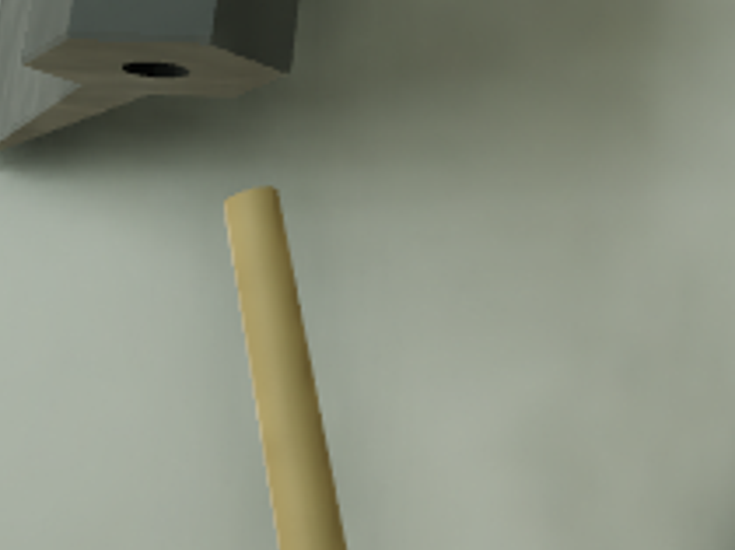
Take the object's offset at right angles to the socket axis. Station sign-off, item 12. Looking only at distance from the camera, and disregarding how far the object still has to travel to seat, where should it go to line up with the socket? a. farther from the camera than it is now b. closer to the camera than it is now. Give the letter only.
b
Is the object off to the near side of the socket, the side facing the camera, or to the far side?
far
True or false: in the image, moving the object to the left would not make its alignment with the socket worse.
True
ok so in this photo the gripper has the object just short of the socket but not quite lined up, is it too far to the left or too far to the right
too far to the right
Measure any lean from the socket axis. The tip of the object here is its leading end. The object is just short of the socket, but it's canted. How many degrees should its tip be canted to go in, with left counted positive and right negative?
-15.7°
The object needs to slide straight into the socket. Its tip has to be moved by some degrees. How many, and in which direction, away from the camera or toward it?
11.0 degrees, toward the camera.
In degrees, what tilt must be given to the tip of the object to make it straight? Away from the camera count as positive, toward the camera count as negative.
-11.0°
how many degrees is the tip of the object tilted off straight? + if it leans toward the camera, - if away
-11.0°
